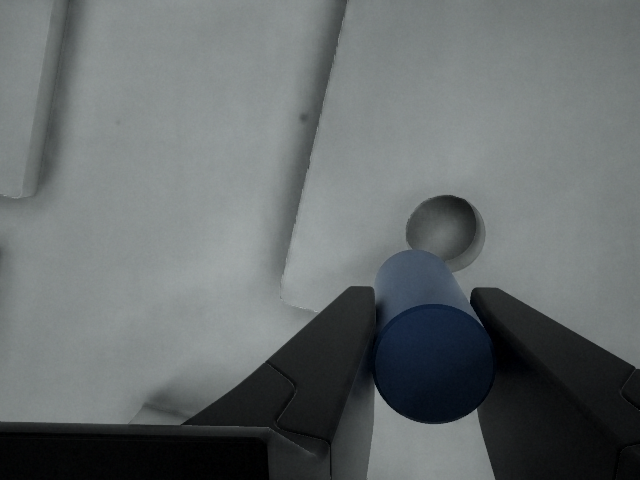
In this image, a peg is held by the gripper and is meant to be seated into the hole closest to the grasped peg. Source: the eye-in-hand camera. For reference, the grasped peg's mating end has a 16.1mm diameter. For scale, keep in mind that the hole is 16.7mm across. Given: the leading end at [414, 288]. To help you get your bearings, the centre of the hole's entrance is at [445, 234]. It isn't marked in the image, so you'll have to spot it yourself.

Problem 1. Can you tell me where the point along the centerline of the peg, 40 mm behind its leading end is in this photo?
[427, 343]

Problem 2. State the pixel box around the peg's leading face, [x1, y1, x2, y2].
[373, 249, 454, 328]

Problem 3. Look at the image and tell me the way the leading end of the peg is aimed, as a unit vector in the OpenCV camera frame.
[0.09, -0.13, 0.99]

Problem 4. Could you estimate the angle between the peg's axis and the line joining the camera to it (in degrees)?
12°

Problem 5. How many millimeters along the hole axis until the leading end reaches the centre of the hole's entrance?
Hard to tell from nearly end-on: roughly 10 to 26 mm. A look from the side would settle it.

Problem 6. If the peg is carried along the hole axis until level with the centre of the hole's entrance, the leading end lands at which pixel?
[411, 275]

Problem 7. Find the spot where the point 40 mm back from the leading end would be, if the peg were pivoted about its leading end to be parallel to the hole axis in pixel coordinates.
[427, 351]

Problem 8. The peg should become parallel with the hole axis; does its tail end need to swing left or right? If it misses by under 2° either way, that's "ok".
ok

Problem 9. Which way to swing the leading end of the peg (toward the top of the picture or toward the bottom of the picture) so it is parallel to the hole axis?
Up

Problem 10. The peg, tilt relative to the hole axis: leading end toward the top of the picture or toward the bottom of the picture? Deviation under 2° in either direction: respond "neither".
neither

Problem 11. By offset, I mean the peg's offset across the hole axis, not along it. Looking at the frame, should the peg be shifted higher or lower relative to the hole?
Higher

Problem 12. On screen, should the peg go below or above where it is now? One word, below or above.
above

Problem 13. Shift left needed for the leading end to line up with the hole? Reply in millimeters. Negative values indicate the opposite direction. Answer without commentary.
-7.0

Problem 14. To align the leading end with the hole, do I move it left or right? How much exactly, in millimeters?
Right, 7.0 mm
